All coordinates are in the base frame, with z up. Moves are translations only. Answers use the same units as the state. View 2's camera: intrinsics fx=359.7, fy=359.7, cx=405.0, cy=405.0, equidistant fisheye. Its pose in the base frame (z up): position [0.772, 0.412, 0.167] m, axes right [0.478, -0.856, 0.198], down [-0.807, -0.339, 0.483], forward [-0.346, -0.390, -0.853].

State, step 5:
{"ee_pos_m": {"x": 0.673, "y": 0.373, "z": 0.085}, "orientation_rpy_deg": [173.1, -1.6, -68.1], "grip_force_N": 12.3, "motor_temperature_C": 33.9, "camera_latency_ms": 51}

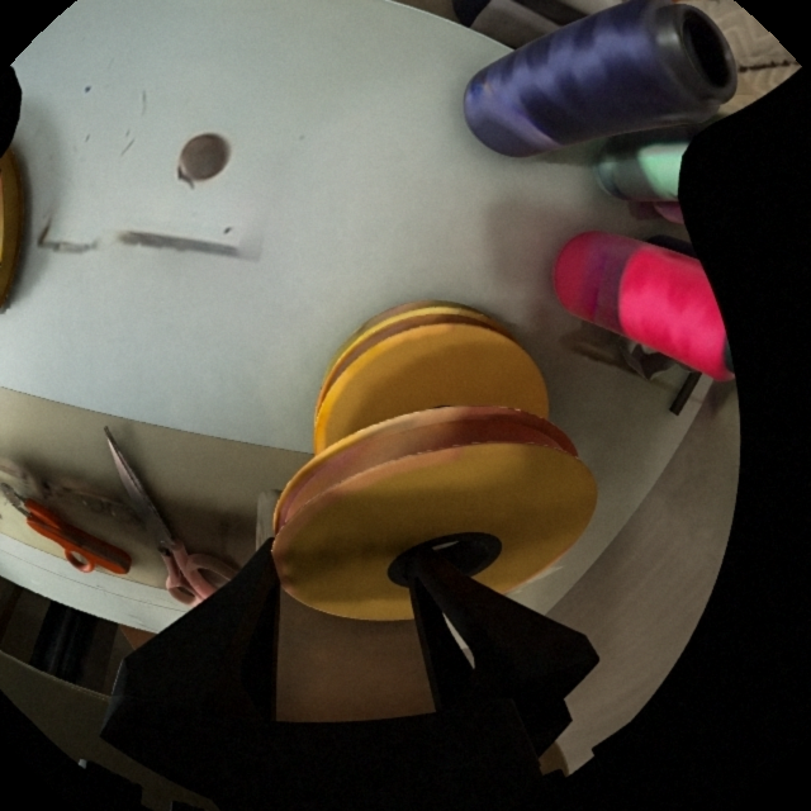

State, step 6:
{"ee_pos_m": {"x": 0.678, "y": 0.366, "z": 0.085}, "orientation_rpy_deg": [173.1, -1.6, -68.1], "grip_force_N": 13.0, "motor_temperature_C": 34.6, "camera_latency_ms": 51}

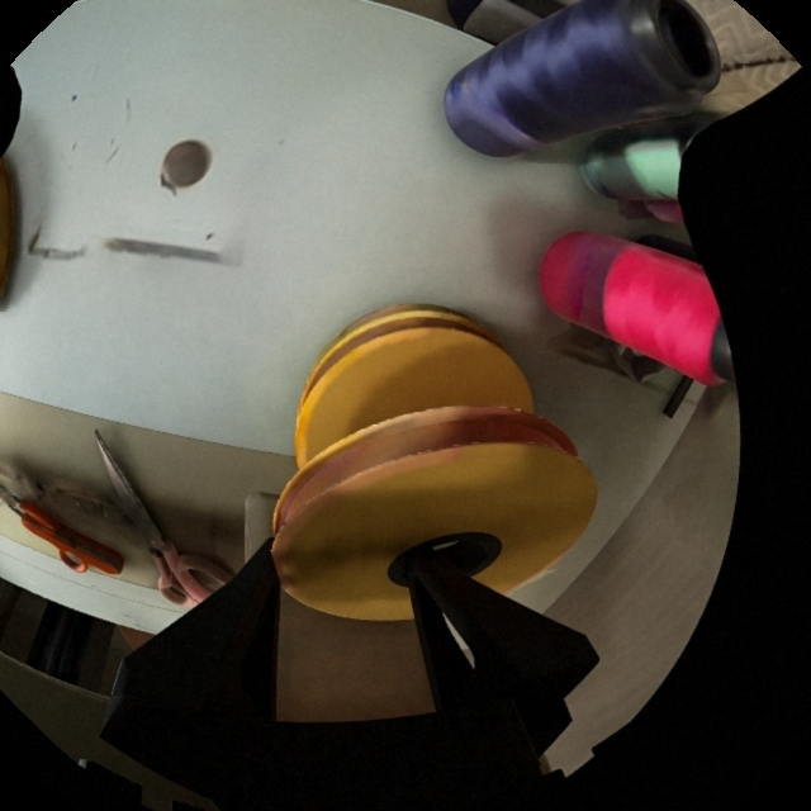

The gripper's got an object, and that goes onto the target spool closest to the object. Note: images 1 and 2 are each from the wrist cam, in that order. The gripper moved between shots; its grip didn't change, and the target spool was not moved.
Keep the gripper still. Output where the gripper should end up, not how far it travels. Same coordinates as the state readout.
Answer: {"x": 0.678, "y": 0.366, "z": 0.085}
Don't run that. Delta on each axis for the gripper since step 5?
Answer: {"x": 0.005, "y": -0.007, "z": 0.000}
